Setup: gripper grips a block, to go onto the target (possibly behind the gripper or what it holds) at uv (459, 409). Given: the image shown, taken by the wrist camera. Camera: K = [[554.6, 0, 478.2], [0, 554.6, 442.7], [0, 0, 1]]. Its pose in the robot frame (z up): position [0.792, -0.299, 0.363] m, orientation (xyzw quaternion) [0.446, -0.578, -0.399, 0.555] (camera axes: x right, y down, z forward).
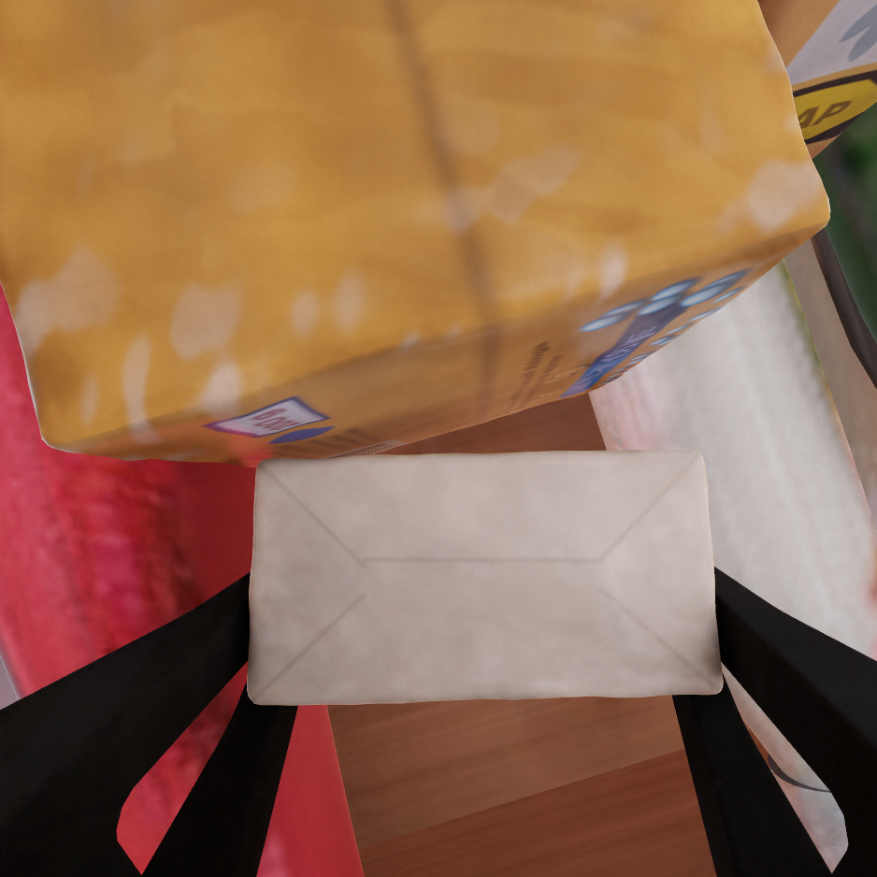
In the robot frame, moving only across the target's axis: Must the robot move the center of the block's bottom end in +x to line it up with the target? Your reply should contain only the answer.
yes

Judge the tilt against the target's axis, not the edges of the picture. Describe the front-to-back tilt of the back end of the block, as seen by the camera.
Leaning toward the camera

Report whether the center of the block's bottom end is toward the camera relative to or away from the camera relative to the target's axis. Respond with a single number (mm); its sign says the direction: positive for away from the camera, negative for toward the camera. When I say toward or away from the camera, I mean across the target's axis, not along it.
15.3

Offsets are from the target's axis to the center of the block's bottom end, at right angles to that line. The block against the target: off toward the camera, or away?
away

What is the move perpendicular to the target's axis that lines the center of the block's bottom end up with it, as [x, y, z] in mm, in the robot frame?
[15.2, 0.9, 0.0]

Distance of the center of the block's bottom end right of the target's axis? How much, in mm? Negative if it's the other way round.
0.6

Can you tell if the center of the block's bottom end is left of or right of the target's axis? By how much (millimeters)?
0.6 mm right

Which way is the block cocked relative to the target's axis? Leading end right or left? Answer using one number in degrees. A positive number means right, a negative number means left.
15.3

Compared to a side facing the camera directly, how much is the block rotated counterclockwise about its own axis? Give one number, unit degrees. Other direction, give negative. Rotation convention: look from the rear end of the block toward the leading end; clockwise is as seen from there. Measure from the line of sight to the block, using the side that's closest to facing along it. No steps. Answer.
0.4

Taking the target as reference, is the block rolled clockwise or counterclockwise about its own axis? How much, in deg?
1.2° counterclockwise

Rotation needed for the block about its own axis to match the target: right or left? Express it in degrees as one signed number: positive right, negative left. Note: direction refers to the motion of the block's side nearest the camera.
1.2

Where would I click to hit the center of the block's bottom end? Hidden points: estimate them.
(480, 469)

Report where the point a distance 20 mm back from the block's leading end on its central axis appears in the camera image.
(482, 563)

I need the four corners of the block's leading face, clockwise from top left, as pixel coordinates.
(252, 452), (705, 441), (606, 479), (357, 484)

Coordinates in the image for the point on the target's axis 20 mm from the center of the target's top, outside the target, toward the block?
(489, 509)

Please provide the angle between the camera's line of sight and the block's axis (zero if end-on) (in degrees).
84.4

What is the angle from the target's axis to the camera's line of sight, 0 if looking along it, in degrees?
82.4

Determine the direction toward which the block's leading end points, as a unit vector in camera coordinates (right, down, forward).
[-0.02, -0.99, 0.15]

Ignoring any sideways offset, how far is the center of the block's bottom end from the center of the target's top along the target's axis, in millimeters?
11.9 mm

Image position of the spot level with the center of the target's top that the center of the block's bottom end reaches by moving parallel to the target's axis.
(464, 417)

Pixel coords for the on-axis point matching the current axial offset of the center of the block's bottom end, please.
(477, 468)
